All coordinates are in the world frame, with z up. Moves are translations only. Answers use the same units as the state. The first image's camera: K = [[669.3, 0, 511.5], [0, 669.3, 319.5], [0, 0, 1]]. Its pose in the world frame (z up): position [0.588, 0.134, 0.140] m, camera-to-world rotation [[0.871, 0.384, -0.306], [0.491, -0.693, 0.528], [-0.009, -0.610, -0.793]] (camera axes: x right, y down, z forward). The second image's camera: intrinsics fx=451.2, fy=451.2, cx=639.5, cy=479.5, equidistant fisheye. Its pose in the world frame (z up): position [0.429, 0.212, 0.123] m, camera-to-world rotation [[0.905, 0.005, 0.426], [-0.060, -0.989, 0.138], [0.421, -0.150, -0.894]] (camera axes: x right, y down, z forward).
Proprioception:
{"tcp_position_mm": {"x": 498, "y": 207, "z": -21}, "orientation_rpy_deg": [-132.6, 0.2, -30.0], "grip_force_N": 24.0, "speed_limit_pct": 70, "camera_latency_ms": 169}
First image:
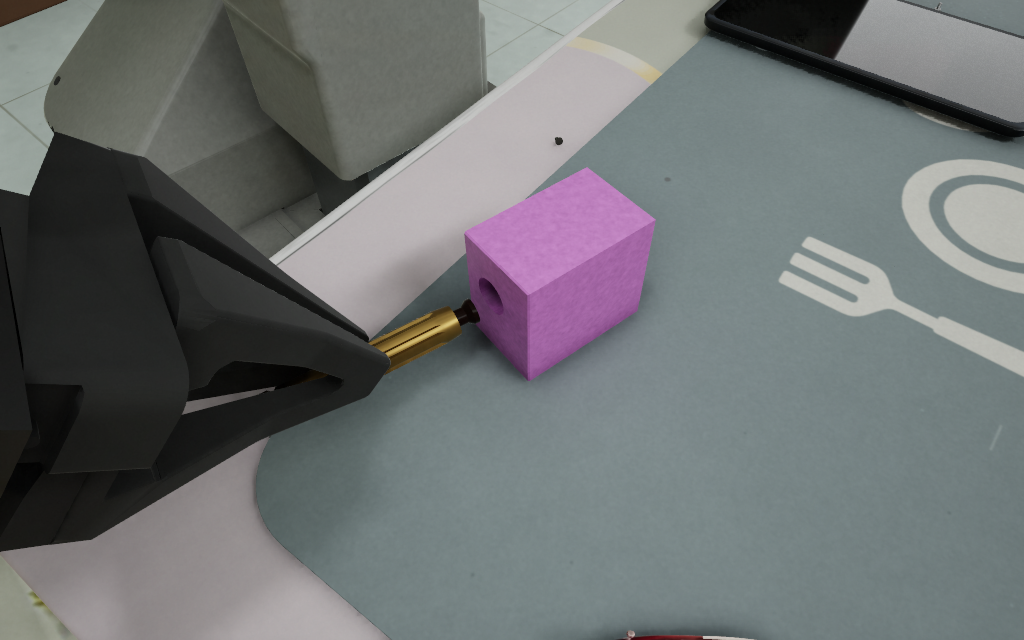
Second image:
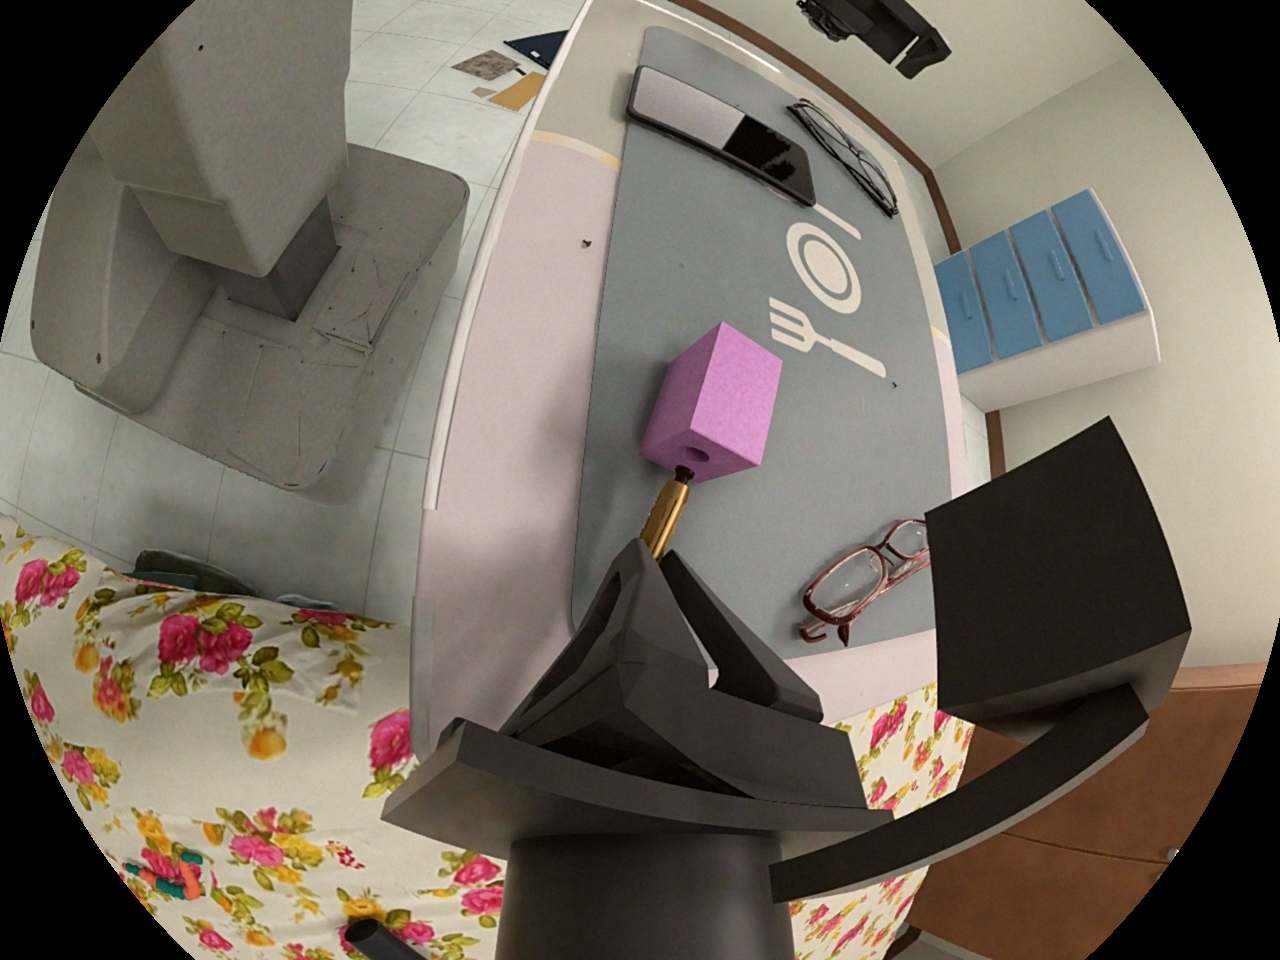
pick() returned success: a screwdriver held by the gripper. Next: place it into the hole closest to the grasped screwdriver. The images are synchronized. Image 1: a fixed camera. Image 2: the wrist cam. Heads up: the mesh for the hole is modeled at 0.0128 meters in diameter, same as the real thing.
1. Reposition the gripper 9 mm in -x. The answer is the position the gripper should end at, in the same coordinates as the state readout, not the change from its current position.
{"x": 489, "y": 207, "z": -21}
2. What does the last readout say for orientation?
[-132.6, 0.2, -30.0]
